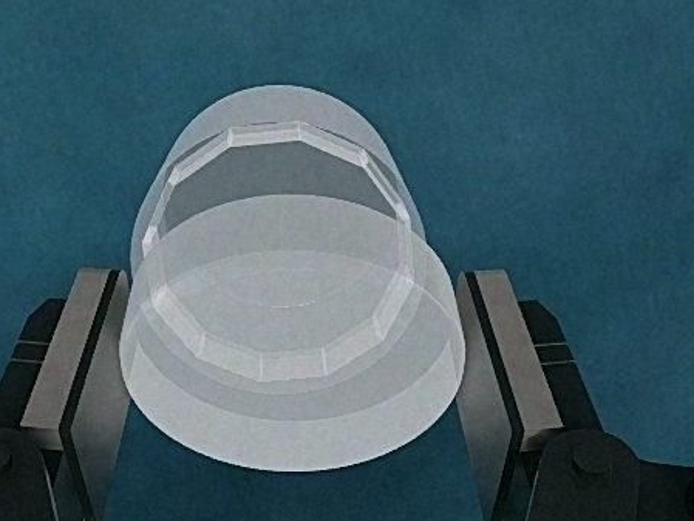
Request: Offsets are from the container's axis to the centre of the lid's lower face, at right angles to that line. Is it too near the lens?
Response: No
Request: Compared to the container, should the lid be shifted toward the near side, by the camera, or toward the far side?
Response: Toward the near side, 7.0 mm.
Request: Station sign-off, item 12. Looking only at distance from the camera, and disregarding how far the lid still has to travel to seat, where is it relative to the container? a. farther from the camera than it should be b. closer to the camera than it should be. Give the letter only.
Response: a
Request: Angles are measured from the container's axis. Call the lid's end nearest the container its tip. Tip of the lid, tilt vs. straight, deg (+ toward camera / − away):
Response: 19°
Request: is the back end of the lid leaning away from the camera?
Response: yes
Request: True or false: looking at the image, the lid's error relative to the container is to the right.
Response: True
